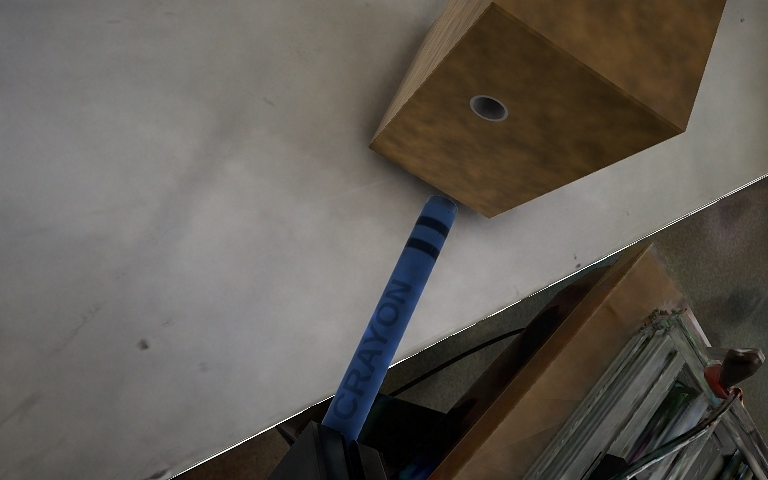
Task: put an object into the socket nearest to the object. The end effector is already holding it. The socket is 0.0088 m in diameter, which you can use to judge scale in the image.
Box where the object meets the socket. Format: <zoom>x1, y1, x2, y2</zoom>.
<zoom>270, 0, 620, 350</zoom>
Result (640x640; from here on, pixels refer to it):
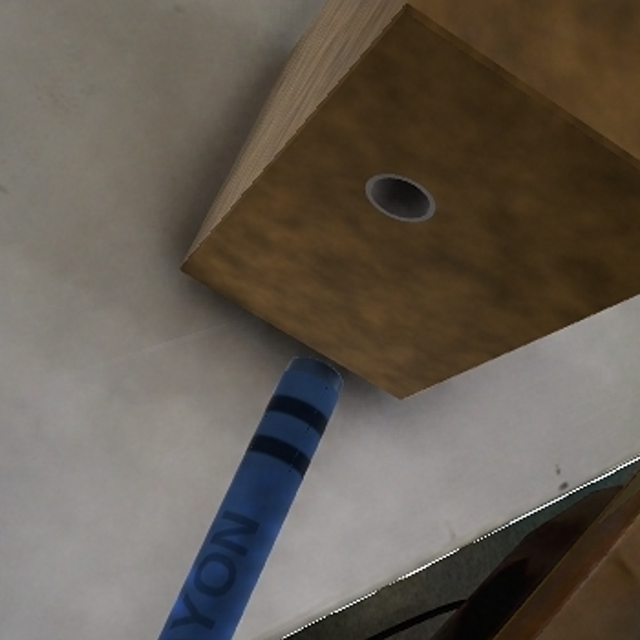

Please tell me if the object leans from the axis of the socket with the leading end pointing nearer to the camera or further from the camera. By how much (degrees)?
0°

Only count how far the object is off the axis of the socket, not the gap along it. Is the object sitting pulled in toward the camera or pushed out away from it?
Pulled in toward the camera, 5.2 mm.

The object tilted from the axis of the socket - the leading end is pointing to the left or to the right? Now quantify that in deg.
0°

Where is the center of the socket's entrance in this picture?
(400, 198)

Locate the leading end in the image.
(317, 370)

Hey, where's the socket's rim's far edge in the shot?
(392, 214)

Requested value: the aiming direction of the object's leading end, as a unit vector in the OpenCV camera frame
[0.42, -0.86, 0.30]

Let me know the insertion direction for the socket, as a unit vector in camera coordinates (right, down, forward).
[0.41, -0.86, 0.30]

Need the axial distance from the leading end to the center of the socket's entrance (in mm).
31.5 mm

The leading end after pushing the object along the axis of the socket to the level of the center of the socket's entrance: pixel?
(404, 177)
